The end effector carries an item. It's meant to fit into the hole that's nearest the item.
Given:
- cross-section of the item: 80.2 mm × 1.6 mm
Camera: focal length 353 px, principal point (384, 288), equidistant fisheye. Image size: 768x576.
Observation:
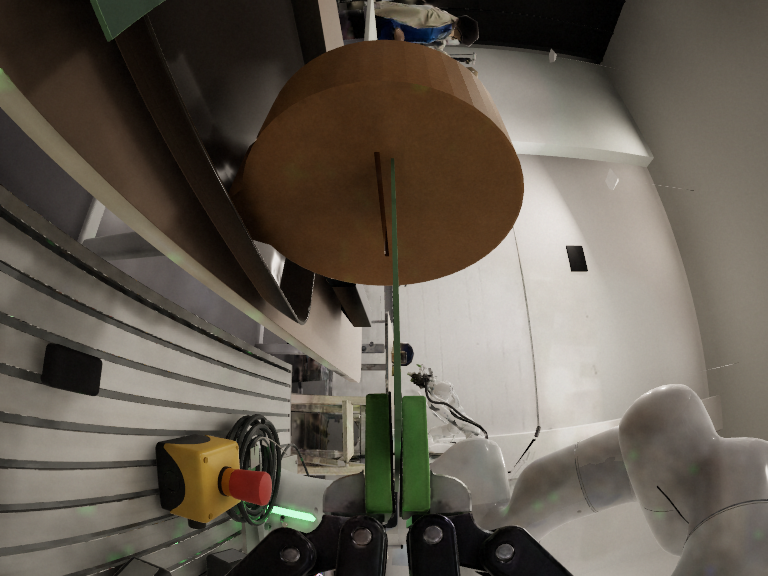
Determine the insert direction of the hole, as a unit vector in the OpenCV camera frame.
[0.01, -0.85, 0.52]
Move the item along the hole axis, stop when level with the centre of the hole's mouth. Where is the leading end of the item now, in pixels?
(393, 212)
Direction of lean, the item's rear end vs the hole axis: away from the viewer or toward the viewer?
Toward
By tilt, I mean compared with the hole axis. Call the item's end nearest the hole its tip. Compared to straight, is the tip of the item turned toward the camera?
No
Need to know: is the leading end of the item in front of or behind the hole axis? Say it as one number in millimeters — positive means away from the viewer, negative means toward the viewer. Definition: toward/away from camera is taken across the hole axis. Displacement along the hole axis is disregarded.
0
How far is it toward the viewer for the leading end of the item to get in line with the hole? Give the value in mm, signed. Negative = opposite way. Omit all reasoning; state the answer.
0
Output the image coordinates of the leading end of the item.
(393, 227)
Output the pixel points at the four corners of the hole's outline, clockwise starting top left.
(373, 152), (379, 151), (389, 256), (385, 256)
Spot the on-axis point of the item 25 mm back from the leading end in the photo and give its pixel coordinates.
(394, 259)
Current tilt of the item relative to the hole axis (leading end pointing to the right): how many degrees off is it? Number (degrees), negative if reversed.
-0.4
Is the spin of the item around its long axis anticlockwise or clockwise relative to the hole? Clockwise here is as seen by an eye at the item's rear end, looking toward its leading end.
Clockwise
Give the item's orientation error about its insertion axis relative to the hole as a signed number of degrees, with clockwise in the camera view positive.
2.0°
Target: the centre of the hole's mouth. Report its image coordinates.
(382, 212)
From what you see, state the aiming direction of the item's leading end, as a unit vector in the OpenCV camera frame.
[0.01, -0.72, 0.70]
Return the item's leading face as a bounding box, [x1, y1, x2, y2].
[390, 158, 395, 282]
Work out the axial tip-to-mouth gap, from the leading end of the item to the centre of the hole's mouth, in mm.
11
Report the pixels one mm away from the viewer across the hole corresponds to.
1.3
